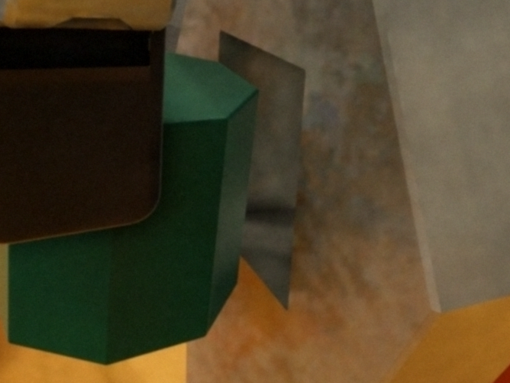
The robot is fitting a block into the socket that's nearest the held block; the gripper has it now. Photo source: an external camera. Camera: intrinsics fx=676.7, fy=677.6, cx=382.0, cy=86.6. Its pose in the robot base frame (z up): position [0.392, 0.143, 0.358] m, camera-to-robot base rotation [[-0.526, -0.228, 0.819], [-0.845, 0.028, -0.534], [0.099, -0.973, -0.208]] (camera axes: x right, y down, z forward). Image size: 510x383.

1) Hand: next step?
Swing the block's back end 3° toward the top of the picture and 6° away from the viewer, pivoting on its leading end. Turn it 6° anticlockwise, as seen from its back end. Move the block 2.6 mm toward the top of the picture and 1.2 mm toward the viewer. Then push it straight in.
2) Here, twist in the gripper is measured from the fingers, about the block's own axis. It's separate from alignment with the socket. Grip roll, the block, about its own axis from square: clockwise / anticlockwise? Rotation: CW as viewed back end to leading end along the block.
Clockwise
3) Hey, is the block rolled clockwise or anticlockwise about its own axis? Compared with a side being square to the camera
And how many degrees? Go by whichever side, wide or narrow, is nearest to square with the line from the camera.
Clockwise, 28°
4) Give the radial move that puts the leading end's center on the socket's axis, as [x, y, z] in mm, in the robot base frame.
[-0.2, 0.0, 2.9]
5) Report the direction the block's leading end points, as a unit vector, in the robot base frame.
[0.12, -0.99, 0.00]
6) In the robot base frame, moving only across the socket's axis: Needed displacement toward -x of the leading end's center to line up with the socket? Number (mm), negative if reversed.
0.2
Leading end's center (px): [228, 173]
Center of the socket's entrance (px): [250, 156]
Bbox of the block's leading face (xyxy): [199, 58, 264, 289]
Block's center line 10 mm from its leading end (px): [175, 181]
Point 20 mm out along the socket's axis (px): [138, 166]
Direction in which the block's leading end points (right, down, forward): [0.78, -0.06, 0.63]
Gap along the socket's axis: 3.9 mm
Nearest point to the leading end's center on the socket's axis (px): [229, 158]
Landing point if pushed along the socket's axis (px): [249, 171]
